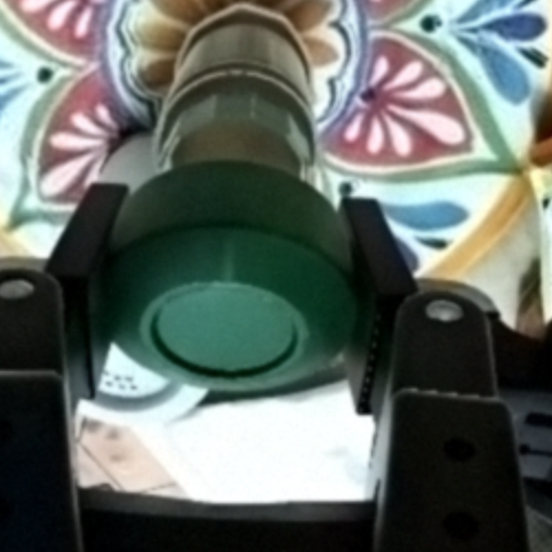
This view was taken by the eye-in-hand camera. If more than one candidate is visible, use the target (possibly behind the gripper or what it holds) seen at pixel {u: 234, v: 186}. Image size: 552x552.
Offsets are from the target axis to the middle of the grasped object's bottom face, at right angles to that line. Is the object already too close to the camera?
Yes
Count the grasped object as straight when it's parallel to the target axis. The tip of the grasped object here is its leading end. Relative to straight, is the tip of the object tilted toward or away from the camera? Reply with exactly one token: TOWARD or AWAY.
TOWARD
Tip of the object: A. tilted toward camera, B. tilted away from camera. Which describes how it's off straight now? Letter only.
A
